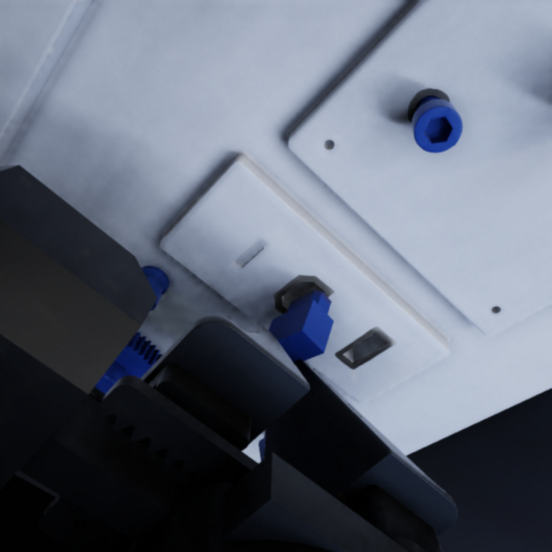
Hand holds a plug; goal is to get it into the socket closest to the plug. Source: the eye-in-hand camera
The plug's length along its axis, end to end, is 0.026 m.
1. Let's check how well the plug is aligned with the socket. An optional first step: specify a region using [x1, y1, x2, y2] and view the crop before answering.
[250, 260, 360, 370]
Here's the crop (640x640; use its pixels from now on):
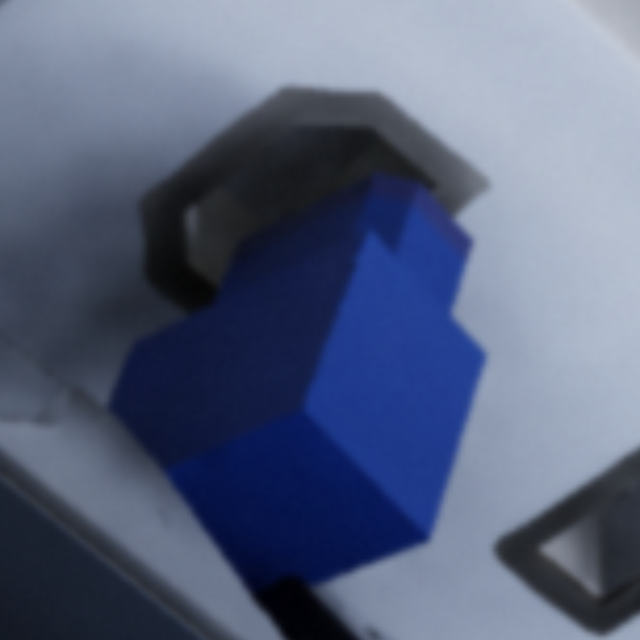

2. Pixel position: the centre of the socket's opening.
(291, 213)

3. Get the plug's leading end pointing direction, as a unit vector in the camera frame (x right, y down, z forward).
[0.28, -0.61, 0.74]

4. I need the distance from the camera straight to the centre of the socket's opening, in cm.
19.4 cm

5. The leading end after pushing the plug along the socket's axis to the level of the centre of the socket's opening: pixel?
(347, 220)

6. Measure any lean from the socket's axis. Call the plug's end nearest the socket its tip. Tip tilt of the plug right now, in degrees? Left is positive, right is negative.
-7.9°

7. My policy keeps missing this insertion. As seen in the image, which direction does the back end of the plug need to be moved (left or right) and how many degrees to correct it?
Right, 7.9 degrees

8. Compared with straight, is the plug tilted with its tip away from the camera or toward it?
It's tilted with its tip toward the camera.

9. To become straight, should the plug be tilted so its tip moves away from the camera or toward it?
It should be tilted so its tip moves away from the camera.
